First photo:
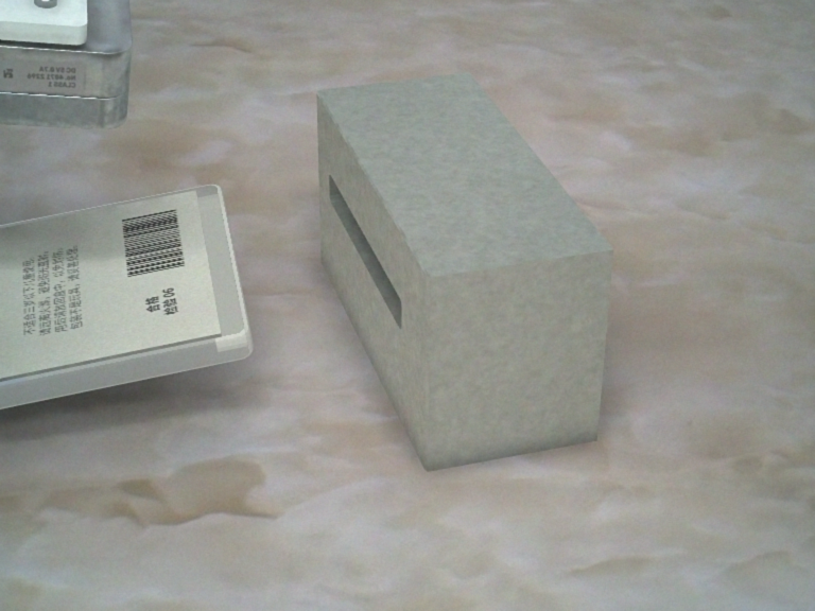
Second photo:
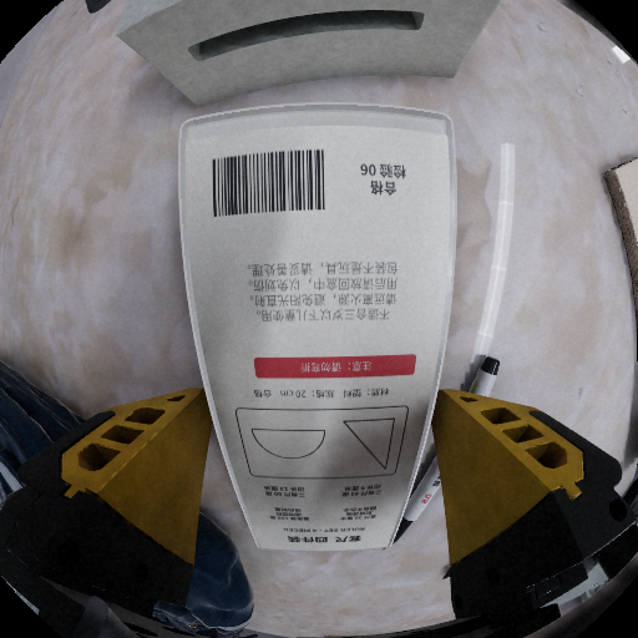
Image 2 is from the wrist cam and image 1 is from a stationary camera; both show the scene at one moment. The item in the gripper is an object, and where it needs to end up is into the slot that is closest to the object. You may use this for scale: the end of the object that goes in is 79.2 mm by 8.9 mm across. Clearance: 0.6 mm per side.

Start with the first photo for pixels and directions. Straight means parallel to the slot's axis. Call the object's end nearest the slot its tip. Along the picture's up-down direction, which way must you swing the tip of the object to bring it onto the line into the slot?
Downward
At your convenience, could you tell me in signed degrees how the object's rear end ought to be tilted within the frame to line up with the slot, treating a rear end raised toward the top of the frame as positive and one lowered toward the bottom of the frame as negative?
+3°
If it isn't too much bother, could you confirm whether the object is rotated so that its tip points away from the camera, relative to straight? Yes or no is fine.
No
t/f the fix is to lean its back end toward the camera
true
